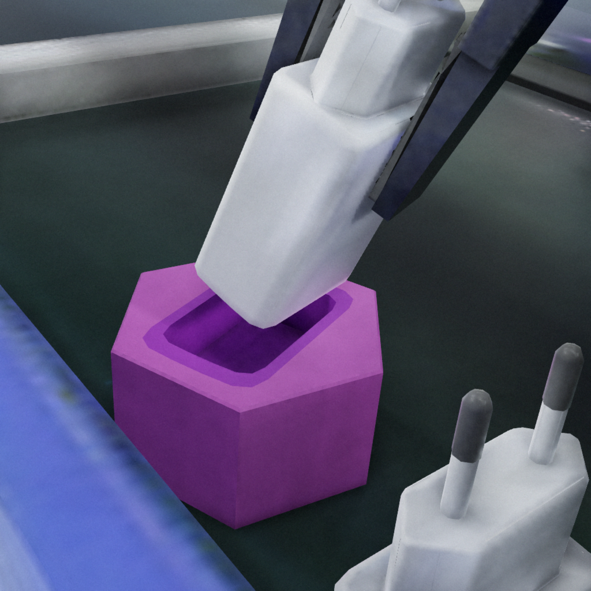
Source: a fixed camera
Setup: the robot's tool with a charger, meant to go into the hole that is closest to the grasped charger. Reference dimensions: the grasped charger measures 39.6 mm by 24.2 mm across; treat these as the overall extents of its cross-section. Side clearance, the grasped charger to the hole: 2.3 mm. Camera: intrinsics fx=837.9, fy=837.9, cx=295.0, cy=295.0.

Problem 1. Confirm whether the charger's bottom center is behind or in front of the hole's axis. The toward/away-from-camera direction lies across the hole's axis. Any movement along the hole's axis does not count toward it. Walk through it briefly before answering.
Bottom at (274, 273), hole at (253, 317)
Gap along the axis ≈ 15.7 mm
Pushed straight in, it lands at (271, 326)
Its miss has a component of 8.3 px toward the viewer
Scale that way ≈ 2.16 px/mm
Offset = 8.3 / 2.16 = 3.8 mm
Answer: In front

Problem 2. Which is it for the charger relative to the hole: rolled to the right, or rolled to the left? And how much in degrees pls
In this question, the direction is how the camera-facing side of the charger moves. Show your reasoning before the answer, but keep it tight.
Across its bottom, its midline runs from (239, 242) to (310, 305)
Matched to the hole, that would run from (237, 243) to (313, 303)
So it's rolled about 5° to the left
Answer: Left, 5°

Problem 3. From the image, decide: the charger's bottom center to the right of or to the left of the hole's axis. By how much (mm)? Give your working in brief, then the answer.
Bottom at (274, 273), hole at (253, 317)
Gap along the axis ≈ 15.7 mm
Pushed straight in, it lands at (271, 326)
Its miss has a component of 18.4 px to the right
Scale that way ≈ 3.93 px/mm
Offset = 18.4 / 3.93 = 4.7 mm
Answer: Right, 4.7 mm

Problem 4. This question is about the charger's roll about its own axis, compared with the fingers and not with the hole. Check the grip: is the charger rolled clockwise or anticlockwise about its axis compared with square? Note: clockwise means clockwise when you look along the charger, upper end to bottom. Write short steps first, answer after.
Across its bottom, its midline runs from (239, 242) to (310, 305)
Square in the fingers, that would run from (237, 243) to (313, 303)
So it's rolled about 5° clockwise
Answer: Clockwise

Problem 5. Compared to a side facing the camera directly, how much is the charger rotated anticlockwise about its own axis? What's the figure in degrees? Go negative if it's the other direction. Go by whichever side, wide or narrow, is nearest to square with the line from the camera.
-23

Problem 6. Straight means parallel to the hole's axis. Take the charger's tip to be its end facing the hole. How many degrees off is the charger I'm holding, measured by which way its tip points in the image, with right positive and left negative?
-18°

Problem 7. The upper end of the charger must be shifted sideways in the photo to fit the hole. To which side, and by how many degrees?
Left, 18°

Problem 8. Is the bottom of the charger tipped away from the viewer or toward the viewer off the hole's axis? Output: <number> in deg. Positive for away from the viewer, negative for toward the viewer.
12

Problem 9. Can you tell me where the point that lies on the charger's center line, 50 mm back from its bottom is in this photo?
(360, 104)

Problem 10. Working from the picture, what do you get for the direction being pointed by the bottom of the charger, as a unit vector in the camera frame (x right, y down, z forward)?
[-0.37, 0.67, 0.64]

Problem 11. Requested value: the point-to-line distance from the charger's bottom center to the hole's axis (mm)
6.1 mm
